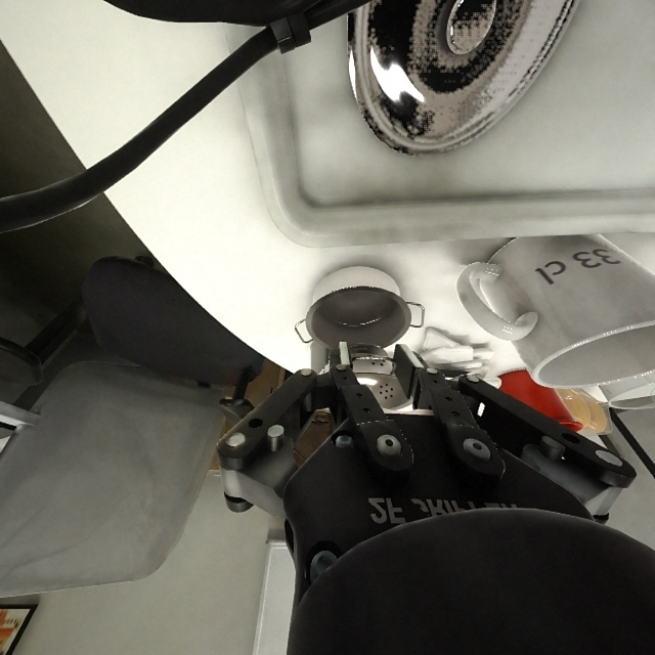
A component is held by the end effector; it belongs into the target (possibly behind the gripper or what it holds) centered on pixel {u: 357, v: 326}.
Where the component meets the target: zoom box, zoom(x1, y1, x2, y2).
zoom(240, 220, 430, 410)
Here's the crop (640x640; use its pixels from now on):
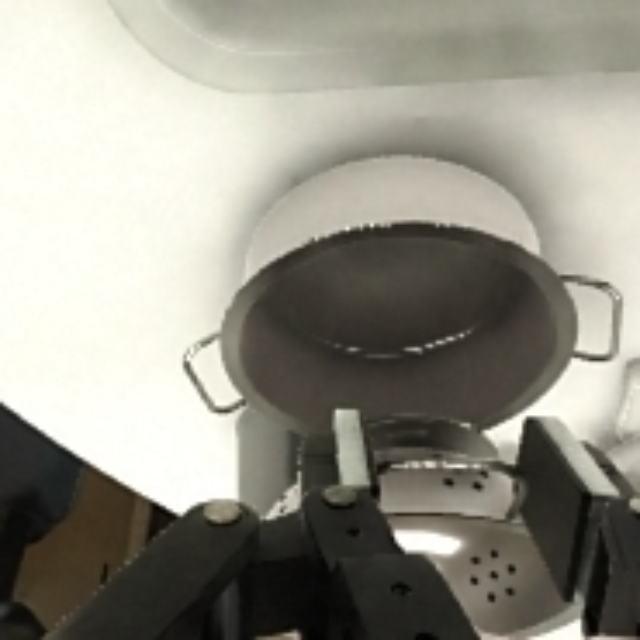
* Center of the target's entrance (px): [394, 356]
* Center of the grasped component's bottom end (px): [402, 465]
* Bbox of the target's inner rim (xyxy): [236, 237, 558, 441]
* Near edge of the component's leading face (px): [399, 414]
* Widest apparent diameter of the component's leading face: 191 px
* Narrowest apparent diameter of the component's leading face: 93 px
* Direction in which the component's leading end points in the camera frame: [0.04, -0.80, 0.60]
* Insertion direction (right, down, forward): [0.03, -0.78, 0.63]
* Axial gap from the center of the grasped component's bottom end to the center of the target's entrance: 0.0192 m
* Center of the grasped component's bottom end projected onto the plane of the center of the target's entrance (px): [399, 412]
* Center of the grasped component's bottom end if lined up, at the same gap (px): [398, 411]
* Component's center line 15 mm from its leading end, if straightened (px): [406, 510]

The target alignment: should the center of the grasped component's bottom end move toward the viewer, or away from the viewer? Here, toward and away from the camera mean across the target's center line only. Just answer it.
Toward

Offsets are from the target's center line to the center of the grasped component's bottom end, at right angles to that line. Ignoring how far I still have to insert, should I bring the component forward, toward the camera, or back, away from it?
I should bring it forward.

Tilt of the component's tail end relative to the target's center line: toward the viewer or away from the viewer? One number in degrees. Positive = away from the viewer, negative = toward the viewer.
2

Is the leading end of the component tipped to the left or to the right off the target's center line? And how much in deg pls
1° right
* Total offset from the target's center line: 0.0283 m
